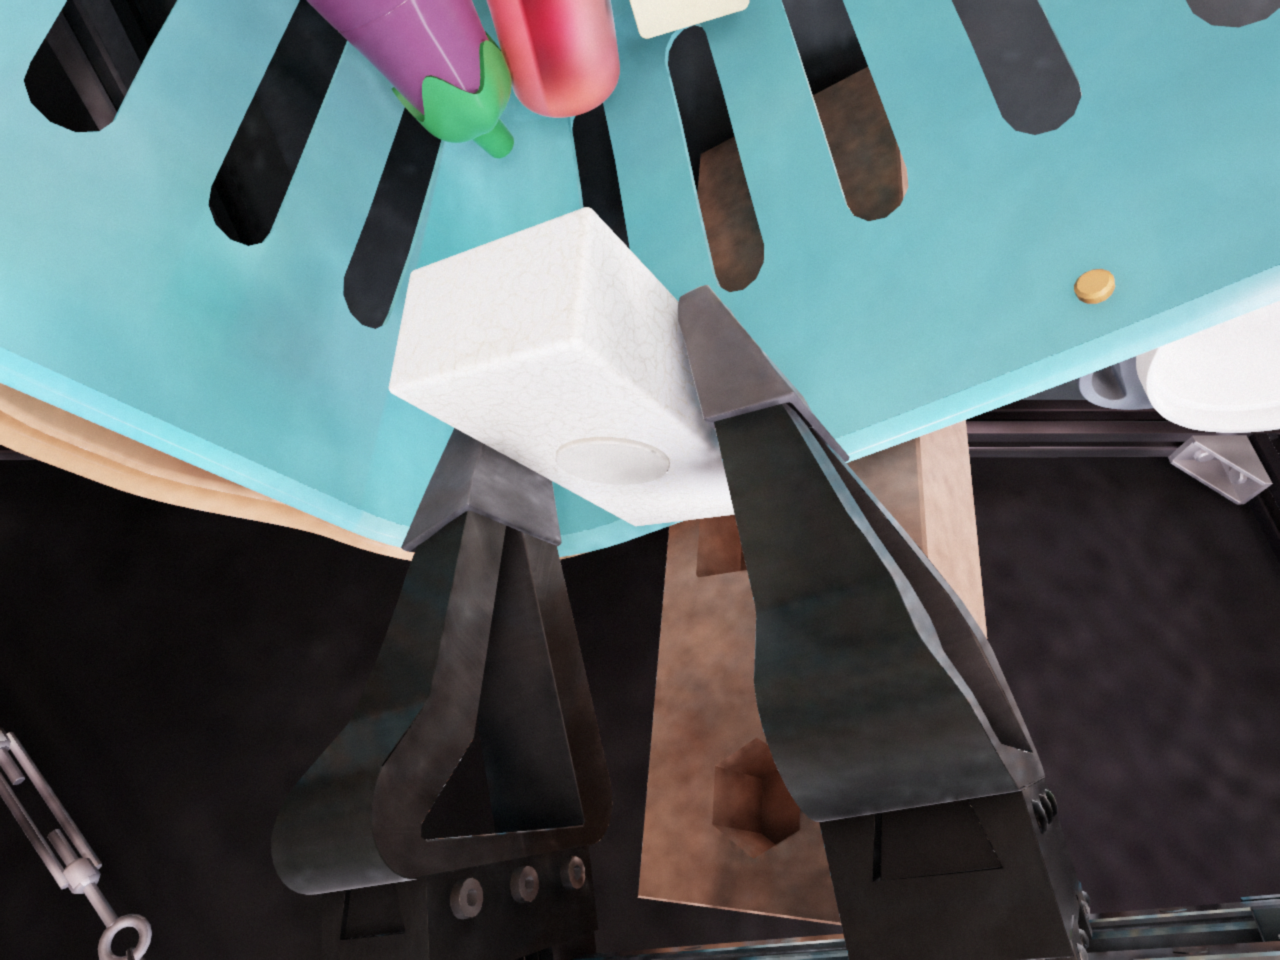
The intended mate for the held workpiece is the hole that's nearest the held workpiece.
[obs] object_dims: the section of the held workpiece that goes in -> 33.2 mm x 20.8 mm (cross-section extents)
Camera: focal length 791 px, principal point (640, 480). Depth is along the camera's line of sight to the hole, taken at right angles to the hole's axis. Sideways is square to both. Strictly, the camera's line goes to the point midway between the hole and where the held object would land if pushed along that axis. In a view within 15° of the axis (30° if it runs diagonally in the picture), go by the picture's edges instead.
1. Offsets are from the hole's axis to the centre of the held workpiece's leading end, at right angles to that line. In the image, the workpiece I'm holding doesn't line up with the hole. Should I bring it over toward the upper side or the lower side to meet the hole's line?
lower
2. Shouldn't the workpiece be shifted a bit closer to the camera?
Yes
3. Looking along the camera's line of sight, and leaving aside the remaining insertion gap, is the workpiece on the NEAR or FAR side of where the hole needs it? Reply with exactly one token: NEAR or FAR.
FAR
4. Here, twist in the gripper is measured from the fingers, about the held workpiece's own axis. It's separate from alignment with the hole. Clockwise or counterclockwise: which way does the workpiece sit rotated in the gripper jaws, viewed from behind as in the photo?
Clockwise
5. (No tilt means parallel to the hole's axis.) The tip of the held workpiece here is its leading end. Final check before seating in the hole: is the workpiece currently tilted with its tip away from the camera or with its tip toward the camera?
It is tilted with its tip 8.9° away from the camera.
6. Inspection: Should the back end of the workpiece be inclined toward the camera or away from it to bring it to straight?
The back end should be inclined 8.9° away from the camera.
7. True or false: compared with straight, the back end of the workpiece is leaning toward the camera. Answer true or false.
true
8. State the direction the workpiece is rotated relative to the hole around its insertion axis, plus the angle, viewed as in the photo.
clockwise, 1.5°
